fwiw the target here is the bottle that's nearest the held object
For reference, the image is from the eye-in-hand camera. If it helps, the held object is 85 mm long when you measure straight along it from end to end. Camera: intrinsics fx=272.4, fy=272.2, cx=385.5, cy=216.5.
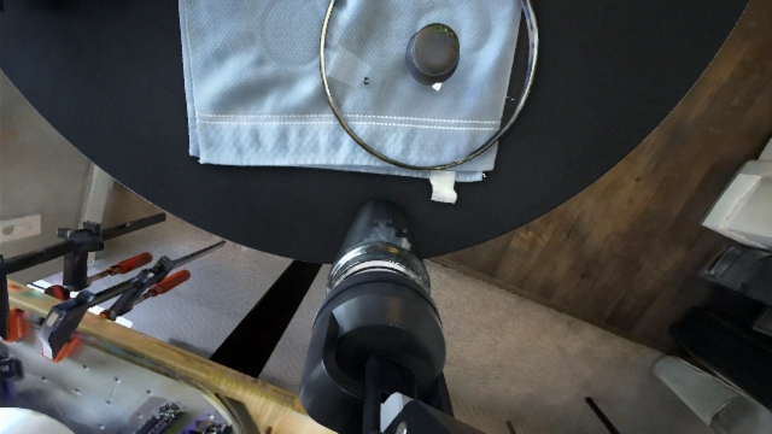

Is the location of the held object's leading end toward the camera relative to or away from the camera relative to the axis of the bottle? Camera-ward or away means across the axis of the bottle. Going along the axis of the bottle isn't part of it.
Toward
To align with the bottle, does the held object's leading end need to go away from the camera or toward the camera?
Away
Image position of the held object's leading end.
[377, 310]
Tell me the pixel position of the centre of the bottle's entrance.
[377, 304]
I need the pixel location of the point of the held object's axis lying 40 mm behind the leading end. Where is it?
[377, 350]
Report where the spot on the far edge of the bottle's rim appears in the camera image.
[375, 345]
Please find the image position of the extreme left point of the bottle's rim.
[330, 302]
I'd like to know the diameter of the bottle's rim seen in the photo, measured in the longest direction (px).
93 px
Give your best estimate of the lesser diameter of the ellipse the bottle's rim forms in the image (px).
83 px
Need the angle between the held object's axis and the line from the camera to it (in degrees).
32°
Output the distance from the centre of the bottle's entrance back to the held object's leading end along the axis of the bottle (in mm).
13 mm
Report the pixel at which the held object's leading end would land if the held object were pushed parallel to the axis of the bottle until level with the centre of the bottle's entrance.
[377, 300]
